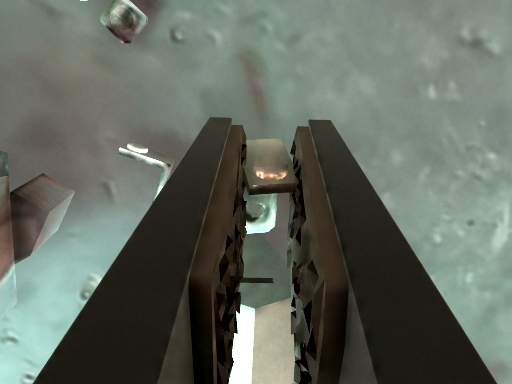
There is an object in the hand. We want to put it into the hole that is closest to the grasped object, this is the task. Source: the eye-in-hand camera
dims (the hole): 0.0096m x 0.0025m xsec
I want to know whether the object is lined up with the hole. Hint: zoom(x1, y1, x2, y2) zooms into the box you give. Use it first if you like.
zoom(110, 60, 370, 320)
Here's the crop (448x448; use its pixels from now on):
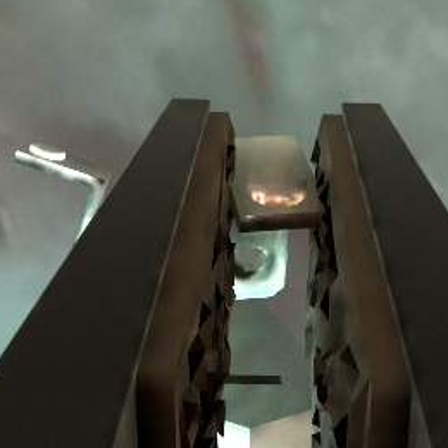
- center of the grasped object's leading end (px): (246, 293)
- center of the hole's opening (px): (246, 379)
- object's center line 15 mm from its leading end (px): (253, 194)
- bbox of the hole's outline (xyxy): [210, 374, 282, 384]
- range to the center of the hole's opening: 10.4 cm
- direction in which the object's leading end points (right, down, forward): [-0.06, 0.80, 0.59]
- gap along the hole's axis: 13.9 mm
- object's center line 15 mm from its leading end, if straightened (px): (252, 177)
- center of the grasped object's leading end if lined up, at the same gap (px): (250, 283)
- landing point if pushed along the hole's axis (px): (242, 391)

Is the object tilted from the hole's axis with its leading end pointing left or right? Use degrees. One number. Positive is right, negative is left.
-1

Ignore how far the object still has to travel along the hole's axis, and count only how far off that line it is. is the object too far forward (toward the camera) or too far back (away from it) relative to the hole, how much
too far forward, 3.4 mm

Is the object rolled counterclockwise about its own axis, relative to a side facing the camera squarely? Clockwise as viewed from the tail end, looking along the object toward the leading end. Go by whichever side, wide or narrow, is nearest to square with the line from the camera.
yes

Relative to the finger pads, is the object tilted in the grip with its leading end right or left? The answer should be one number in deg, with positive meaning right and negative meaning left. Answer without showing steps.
-3

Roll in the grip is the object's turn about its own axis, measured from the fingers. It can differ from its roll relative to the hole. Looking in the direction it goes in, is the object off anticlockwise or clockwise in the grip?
anticlockwise

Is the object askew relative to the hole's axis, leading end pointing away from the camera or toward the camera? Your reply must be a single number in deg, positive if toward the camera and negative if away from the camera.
-20

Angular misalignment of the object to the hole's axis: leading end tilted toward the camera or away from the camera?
away

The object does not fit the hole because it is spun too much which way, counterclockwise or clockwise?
counterclockwise
